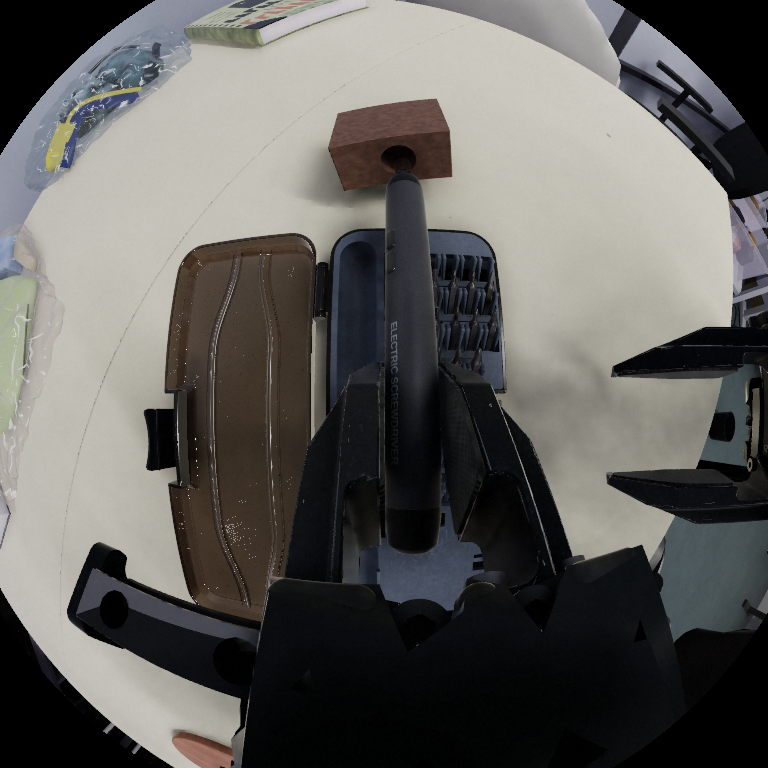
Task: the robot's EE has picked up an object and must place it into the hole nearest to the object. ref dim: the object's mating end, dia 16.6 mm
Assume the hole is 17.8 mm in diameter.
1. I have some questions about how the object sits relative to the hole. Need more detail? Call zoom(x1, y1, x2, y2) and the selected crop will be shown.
zoom(320, 110, 450, 240)
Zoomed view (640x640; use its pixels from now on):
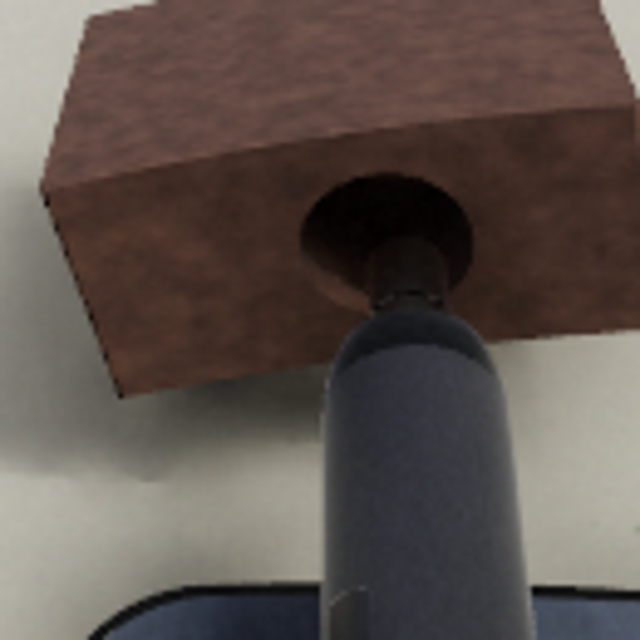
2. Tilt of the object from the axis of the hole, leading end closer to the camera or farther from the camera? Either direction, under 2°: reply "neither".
closer
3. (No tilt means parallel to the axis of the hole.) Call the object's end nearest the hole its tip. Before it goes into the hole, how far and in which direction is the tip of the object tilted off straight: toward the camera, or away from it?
3° toward the camera
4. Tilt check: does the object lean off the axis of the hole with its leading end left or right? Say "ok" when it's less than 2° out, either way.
ok
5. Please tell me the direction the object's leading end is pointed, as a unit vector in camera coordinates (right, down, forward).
[0.00, -0.97, 0.25]
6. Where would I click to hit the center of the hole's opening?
[386, 246]
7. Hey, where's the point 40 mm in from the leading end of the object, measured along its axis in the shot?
[422, 531]
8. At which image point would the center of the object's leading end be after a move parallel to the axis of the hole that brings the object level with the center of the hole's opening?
[404, 240]
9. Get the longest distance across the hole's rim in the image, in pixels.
175 px
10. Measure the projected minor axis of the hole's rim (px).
140 px
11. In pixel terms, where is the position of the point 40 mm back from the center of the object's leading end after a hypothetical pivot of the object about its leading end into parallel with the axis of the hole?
[428, 513]
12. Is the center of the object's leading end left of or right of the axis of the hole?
right
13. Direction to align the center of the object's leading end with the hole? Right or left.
left
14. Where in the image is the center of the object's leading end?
[406, 263]
